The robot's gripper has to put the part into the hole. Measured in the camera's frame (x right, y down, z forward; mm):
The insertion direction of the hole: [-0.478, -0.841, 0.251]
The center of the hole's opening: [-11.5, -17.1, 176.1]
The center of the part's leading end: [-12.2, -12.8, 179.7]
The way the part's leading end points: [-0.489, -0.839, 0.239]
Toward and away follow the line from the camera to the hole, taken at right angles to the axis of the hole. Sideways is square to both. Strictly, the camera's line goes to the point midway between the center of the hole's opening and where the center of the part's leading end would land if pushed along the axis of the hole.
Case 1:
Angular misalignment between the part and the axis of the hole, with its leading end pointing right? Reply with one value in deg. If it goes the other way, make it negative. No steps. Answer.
-1
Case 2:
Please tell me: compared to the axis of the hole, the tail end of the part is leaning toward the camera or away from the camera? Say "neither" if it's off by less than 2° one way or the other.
neither
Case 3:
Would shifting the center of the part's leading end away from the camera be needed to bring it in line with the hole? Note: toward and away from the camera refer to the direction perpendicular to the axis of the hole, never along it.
No
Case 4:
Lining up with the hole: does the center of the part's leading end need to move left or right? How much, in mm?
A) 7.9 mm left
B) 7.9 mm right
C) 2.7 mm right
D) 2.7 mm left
C
